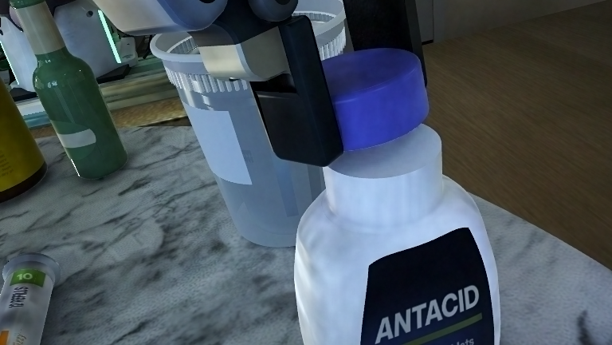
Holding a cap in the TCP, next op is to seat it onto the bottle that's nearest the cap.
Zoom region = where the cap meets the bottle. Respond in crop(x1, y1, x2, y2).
crop(220, 0, 490, 270)
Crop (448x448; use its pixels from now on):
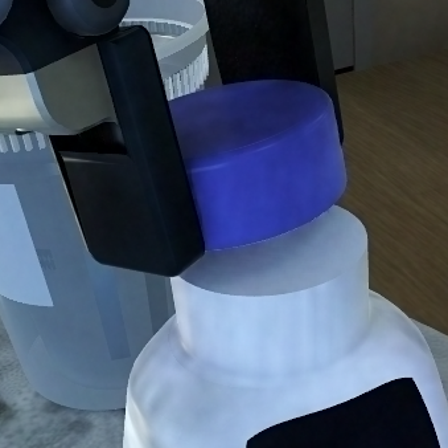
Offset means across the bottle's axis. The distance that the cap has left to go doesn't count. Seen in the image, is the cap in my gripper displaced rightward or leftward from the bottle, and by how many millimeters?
Leftward, 4.8 mm
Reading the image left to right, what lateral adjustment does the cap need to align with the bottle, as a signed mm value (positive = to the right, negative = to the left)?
+4.8 mm
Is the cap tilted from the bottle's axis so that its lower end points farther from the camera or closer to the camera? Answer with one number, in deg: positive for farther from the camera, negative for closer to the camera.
-3
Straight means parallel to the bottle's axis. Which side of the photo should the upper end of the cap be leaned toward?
The right.
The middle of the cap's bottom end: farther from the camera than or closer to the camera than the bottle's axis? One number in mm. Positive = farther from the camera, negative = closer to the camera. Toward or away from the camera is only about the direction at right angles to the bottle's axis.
3.8
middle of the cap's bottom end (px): (232, 198)
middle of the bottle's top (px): (264, 239)
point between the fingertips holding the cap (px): (225, 208)
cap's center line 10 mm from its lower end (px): (221, 145)
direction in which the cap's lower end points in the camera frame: [0.24, 0.85, 0.47]
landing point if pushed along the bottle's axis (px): (236, 232)
